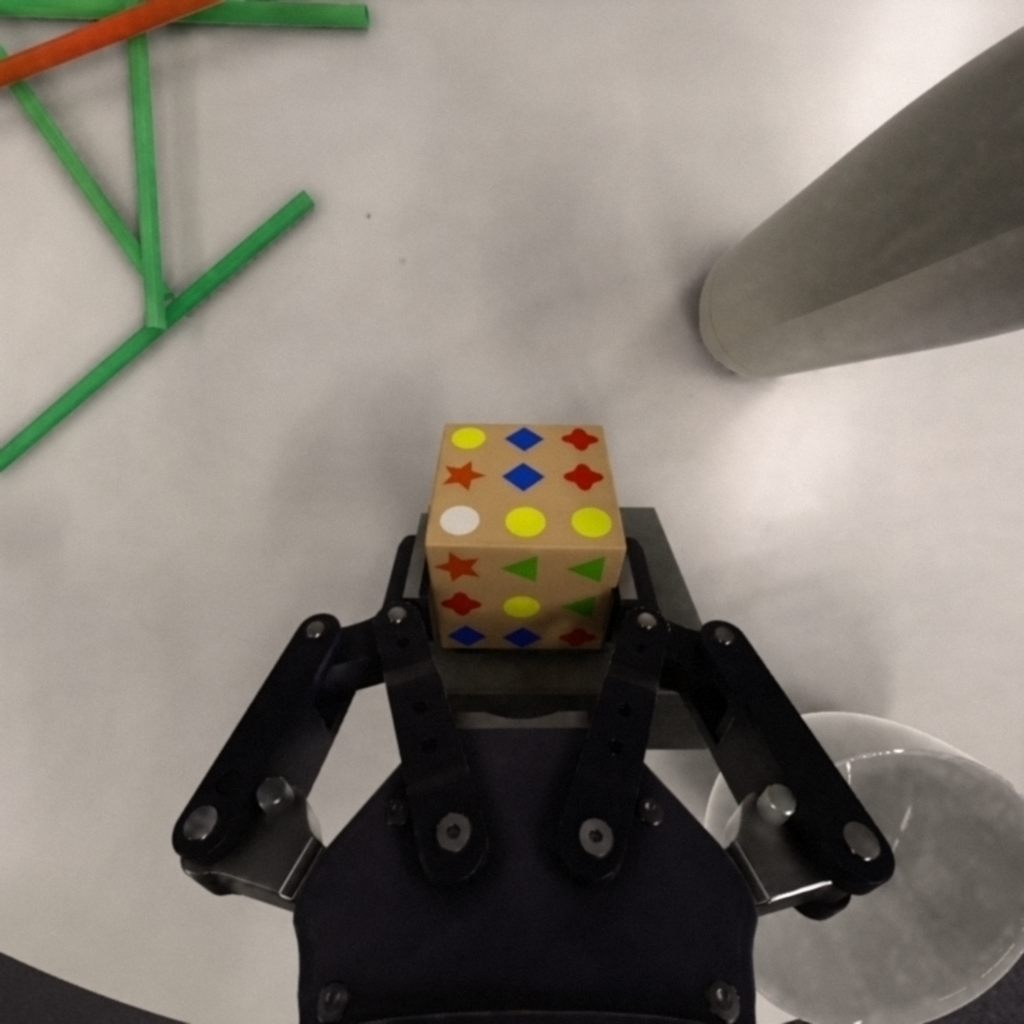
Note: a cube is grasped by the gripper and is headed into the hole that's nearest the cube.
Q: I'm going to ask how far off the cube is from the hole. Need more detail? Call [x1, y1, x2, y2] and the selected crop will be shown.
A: [370, 440, 690, 760]
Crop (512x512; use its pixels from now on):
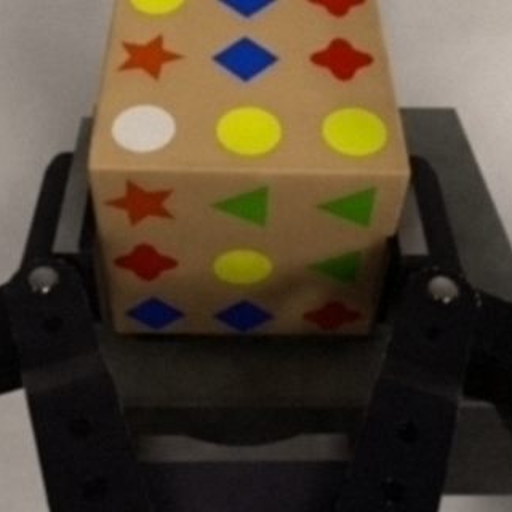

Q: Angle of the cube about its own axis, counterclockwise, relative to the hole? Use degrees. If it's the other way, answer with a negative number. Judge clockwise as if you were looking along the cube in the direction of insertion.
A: -1

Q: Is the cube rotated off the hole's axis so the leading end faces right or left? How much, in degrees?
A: right, 1°

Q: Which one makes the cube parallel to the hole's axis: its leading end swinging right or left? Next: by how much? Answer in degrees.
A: left, 1°

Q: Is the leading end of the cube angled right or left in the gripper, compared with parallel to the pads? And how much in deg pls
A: right, 1°

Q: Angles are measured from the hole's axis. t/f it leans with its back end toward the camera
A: true

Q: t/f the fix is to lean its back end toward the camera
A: false

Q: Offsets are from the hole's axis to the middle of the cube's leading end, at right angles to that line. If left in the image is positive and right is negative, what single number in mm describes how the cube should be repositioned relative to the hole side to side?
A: -3.0 mm

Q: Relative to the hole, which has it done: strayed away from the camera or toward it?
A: toward

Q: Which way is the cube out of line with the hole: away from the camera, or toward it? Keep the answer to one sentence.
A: It is out of line toward the camera.

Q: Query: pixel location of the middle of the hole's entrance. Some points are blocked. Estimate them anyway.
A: (253, 248)

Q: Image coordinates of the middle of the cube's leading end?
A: (241, 232)

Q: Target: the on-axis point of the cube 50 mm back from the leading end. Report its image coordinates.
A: (244, 76)

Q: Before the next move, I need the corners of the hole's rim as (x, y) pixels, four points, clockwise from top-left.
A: (146, 172), (352, 174), (388, 342), (128, 341)

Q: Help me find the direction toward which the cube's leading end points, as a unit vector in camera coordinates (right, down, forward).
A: [0.00, 0.69, 0.72]

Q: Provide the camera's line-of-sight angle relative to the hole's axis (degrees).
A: 45°

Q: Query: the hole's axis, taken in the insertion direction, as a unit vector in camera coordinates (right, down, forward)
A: [-0.02, 0.81, 0.58]

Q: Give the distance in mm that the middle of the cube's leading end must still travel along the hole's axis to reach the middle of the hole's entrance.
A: 7.7 mm

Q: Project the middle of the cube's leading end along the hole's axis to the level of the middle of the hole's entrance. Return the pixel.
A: (240, 256)

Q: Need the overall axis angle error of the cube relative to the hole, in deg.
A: 11°

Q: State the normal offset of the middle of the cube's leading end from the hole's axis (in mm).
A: 4.1 mm
